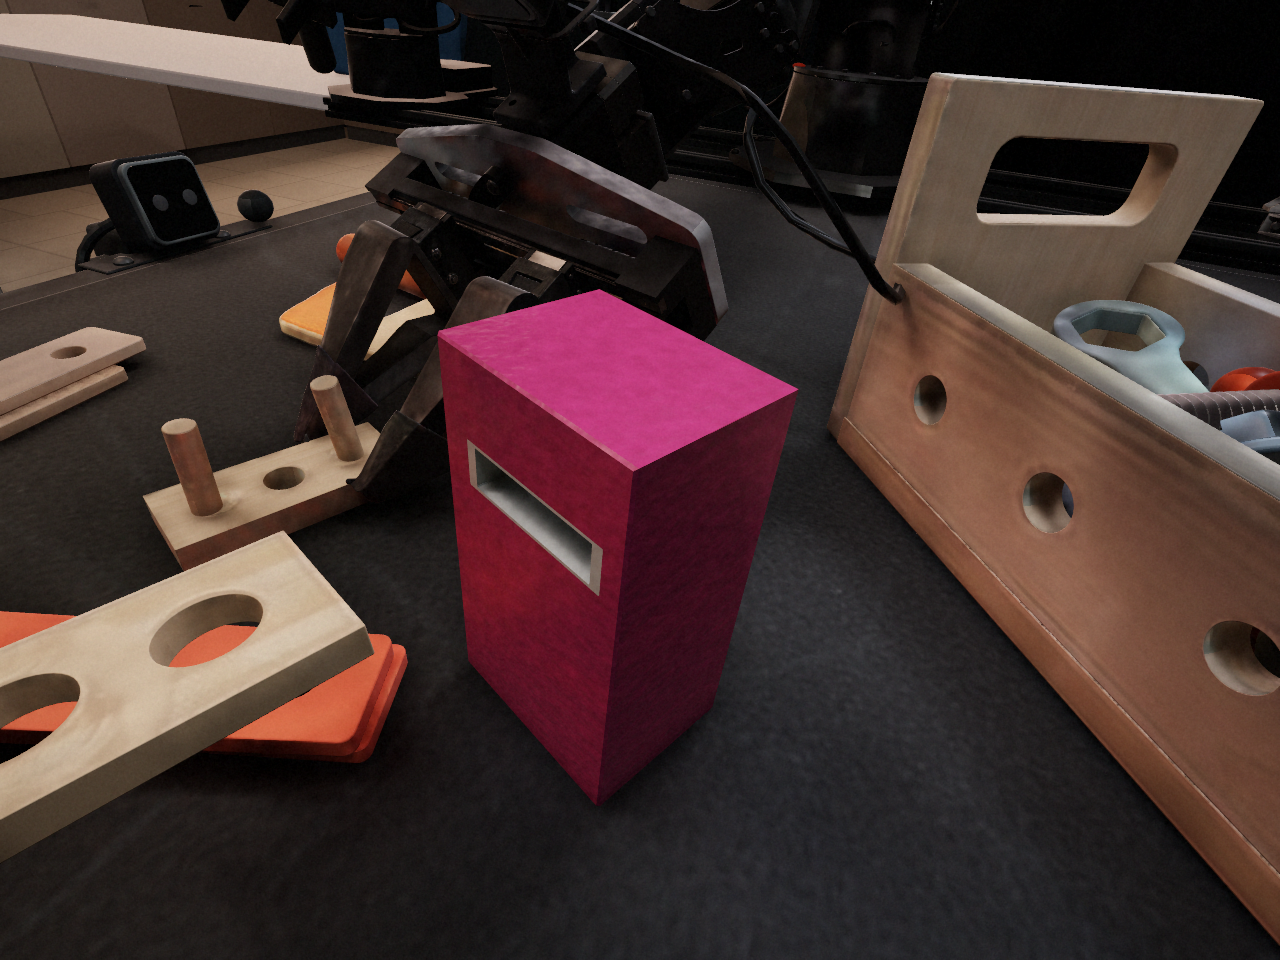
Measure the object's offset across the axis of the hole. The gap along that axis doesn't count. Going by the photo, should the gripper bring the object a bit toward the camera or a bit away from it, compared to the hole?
A bit away from the camera, 2 mm.
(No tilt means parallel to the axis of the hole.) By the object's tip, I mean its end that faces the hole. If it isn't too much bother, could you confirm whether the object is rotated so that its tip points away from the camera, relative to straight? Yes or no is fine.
No
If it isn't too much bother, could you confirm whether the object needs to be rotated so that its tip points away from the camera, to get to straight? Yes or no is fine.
Yes
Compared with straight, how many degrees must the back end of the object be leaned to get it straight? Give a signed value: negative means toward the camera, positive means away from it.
-2°
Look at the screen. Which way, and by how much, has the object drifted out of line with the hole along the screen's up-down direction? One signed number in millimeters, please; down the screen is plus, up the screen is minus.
-3 mm
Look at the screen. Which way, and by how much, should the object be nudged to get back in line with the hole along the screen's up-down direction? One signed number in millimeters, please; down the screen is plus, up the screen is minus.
+3 mm
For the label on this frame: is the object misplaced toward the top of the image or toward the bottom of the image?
Top
